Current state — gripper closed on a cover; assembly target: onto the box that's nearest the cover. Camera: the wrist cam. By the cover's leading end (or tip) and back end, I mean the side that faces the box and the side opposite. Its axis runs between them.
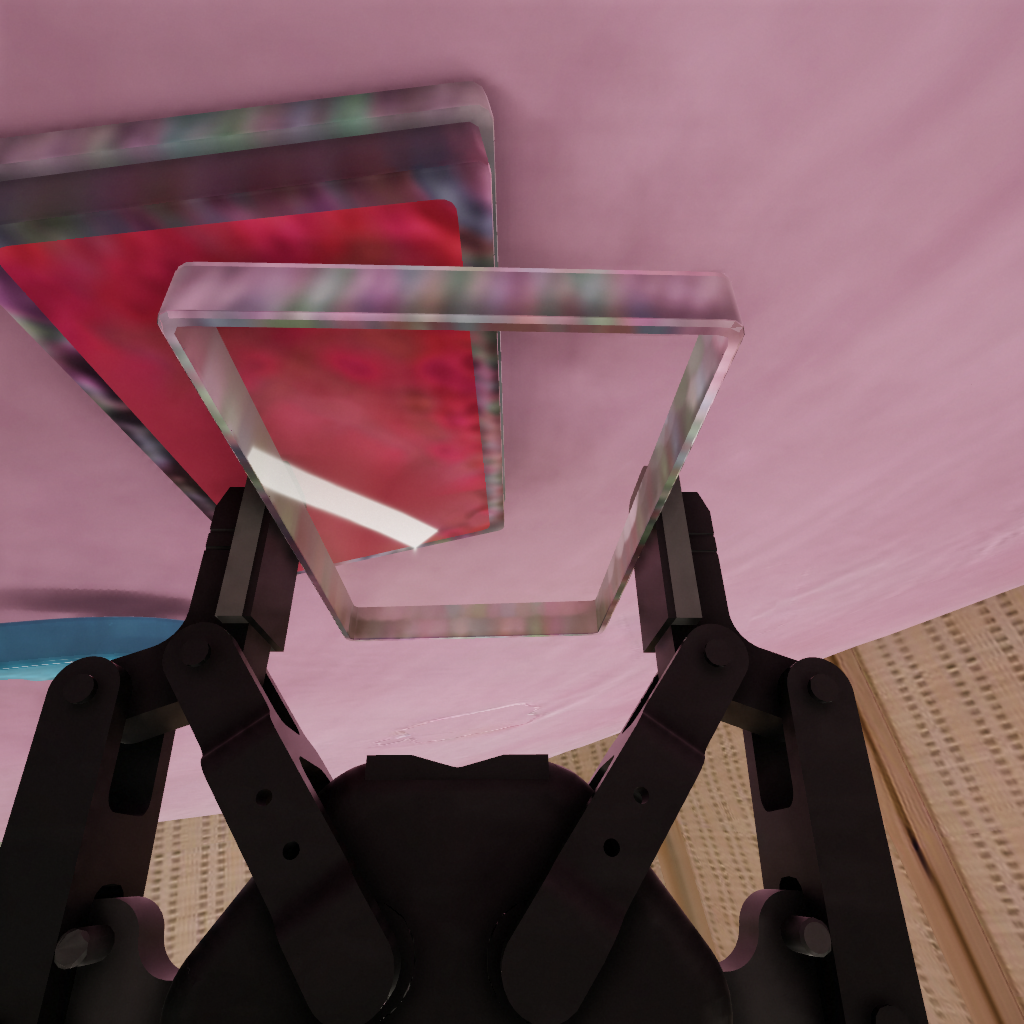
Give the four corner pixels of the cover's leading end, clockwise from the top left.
(168, 260), (738, 270), (602, 609), (348, 609)
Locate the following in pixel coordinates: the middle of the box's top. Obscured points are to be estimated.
(337, 447)
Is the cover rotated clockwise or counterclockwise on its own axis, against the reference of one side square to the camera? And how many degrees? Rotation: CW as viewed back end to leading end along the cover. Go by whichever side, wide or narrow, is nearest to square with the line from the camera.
2.6 degrees counterclockwise
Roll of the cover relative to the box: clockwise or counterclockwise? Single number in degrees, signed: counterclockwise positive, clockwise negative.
-2.9
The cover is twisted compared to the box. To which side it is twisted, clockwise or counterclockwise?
Clockwise
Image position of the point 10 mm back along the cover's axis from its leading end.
(469, 542)
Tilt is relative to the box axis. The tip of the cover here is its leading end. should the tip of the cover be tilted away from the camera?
no
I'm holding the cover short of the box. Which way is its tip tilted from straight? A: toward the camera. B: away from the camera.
B
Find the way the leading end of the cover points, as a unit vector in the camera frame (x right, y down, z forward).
[-0.01, -0.86, 0.51]
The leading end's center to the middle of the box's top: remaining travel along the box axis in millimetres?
14.7 mm
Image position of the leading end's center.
(470, 504)
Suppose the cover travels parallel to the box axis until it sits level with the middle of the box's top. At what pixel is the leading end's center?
(460, 451)
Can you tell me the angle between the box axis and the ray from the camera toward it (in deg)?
54.5
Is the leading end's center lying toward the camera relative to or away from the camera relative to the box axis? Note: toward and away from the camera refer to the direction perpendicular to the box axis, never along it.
away
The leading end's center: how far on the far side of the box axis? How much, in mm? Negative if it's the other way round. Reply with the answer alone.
+7.0
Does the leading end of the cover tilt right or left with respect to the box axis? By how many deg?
10.6 degrees right
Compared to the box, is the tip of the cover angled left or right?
Right.
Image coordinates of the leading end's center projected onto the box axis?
(342, 504)
